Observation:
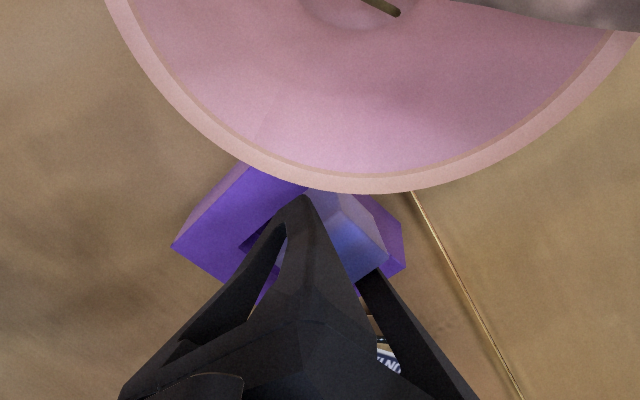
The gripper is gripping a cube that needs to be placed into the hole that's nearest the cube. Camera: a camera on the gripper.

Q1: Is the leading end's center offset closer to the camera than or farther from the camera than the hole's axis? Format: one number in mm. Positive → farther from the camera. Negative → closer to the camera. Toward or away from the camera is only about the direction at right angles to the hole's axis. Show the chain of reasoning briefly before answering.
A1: Leading end at (322, 216), hole at (284, 248)
Gap along the axis ≈ 5.4 mm
Pushed straight in, it lands at (324, 208)
Its miss has a component of 46.6 px closer to the camera
Scale that way ≈ 1.84 px/mm
Offset = 46.6 / 1.84 = 25.3 mm
Answer: -25.3
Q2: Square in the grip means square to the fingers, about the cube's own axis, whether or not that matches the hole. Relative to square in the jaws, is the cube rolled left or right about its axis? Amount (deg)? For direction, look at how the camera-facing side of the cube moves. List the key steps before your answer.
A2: Across its leading end, its midline runs from (295, 237) to (352, 193)
Square in the fingers, that would run from (296, 238) to (351, 193)
So it's rolled about 2° right
Answer: right, 2°
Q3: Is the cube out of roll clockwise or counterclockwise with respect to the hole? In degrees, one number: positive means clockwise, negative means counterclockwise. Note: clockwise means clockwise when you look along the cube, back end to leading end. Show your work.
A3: Across its leading end, its midline runs from (295, 237) to (352, 193)
Matched to the hole, that would run from (298, 239) to (349, 191)
So it's rolled about 6° clockwise
Answer: 6
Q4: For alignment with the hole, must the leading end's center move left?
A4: yes
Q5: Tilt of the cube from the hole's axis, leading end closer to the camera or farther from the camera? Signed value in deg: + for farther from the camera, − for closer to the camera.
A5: 4
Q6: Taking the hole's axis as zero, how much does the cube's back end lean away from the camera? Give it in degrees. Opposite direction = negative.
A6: -4
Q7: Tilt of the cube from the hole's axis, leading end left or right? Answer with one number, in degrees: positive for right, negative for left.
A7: -11
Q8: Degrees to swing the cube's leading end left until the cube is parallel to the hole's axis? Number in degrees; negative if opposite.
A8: -11
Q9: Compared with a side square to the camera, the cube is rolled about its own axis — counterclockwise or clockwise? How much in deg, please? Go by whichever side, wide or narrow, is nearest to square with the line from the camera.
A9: counterclockwise, 30°
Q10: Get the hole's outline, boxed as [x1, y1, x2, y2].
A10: [237, 208, 332, 283]
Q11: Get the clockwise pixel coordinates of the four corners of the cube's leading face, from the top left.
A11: (271, 217), (329, 170), (373, 215), (317, 256)
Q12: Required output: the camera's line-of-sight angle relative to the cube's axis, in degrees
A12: 35°
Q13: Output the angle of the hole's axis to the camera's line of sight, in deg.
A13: 42°
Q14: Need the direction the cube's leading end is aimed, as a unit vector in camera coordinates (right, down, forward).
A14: [-0.11, -0.52, 0.85]
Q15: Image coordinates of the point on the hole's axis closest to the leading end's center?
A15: (282, 256)
